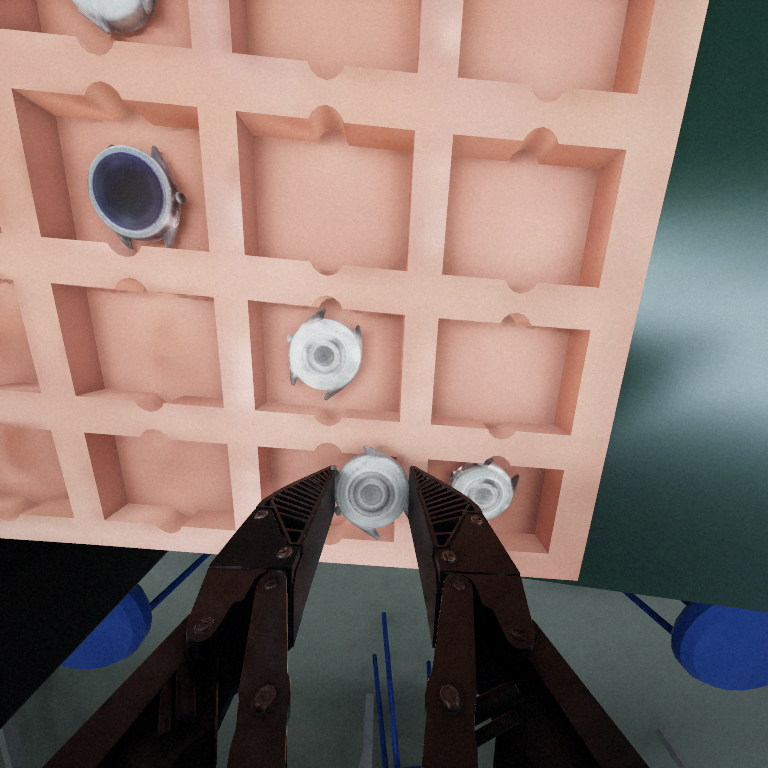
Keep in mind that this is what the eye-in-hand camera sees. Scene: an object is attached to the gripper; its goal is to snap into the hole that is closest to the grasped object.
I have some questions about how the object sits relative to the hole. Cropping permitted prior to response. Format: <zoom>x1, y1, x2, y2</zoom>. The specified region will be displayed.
<zoom>100, 240, 550, 690</zoom>
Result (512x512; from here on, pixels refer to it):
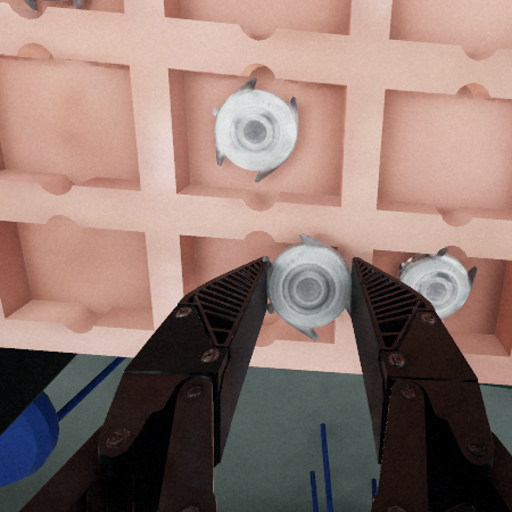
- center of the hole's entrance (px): [260, 291]
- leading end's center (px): [309, 280]
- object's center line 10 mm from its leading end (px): [308, 289]
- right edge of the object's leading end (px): [349, 288]
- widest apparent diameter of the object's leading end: 82 px
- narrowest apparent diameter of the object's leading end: 79 px
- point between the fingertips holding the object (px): [309, 280]
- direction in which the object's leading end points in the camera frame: [0.00, -0.05, 1.00]
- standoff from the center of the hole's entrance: 8 mm
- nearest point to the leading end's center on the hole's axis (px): [257, 301]
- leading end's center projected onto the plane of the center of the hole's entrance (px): [310, 271]

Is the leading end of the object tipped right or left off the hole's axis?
right

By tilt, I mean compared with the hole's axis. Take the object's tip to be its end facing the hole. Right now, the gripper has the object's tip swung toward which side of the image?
Right

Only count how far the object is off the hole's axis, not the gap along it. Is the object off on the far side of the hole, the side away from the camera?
No

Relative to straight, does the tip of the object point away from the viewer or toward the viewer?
away

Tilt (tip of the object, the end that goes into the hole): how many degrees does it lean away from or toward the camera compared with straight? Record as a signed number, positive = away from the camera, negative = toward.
10°

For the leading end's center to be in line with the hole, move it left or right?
left
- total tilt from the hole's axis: 10°
